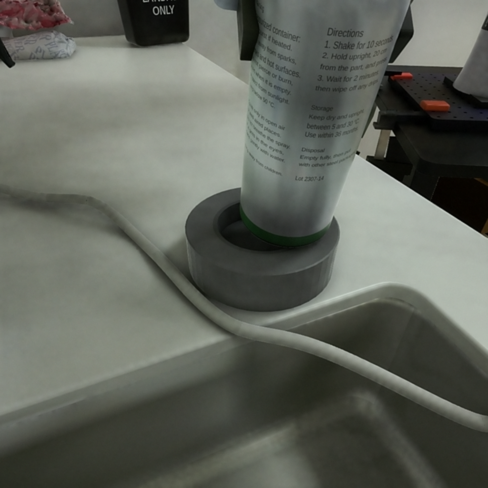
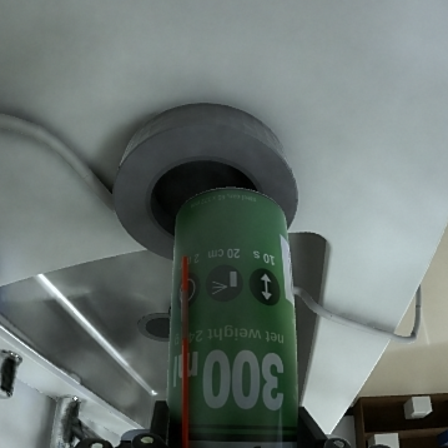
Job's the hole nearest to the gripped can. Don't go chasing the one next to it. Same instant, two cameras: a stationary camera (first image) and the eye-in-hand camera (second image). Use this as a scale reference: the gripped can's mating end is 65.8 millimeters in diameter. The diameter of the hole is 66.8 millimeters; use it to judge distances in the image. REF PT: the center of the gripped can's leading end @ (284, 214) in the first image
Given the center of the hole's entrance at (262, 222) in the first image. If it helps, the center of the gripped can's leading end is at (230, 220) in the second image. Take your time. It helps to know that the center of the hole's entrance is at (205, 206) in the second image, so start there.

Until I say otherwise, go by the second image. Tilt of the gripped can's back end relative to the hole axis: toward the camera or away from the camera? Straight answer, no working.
away
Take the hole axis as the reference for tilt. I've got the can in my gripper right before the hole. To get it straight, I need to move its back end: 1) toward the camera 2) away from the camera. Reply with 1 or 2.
1
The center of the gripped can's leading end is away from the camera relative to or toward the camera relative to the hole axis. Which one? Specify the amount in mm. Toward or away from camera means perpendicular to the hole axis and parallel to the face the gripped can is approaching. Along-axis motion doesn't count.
5 mm away
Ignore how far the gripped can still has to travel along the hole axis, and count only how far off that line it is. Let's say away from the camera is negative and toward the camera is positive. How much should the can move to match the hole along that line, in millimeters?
+5 mm
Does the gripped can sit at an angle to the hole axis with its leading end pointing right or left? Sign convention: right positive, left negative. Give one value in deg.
0
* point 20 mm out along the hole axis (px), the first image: (263, 199)
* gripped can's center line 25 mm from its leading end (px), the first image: (290, 188)
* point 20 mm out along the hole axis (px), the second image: (204, 226)
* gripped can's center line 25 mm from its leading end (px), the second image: (231, 254)
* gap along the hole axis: 9 mm
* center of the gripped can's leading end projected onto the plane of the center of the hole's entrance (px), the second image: (230, 212)
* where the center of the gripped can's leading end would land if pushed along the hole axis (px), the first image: (283, 224)
